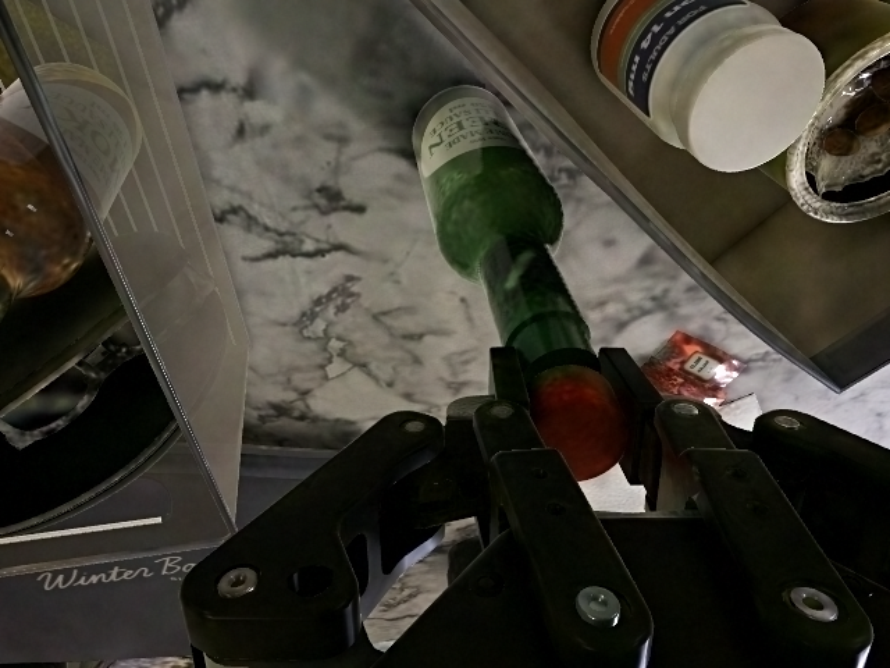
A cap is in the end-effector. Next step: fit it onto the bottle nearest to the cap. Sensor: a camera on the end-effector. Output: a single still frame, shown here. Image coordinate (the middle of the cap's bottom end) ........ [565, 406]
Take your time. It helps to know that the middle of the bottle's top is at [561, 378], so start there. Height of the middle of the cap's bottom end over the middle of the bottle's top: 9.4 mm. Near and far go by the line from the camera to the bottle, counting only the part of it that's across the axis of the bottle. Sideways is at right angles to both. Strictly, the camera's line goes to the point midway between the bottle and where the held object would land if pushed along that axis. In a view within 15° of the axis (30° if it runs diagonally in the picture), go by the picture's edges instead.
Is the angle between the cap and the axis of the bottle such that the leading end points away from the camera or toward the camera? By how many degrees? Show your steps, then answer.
Leading end at [565, 406]
10 mm back along its center line: [572, 430]
If it were straight, that would be at [576, 436]
The difference has a component of 5.9 px toward the camera
At about 2.47 px/mm, that's 5.9 / 2.47 = 2.4 mm
Its rear end leans asin(2.4 / 10) = 14° that way, so its leading end points away from the camera
Answer: Away, 14°
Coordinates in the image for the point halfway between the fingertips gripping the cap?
[554, 379]
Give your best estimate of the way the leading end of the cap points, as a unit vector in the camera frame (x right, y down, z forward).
[-0.01, -0.48, 0.88]
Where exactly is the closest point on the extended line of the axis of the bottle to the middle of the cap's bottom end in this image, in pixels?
[571, 403]
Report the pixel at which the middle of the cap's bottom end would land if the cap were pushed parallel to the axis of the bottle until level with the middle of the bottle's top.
[555, 381]
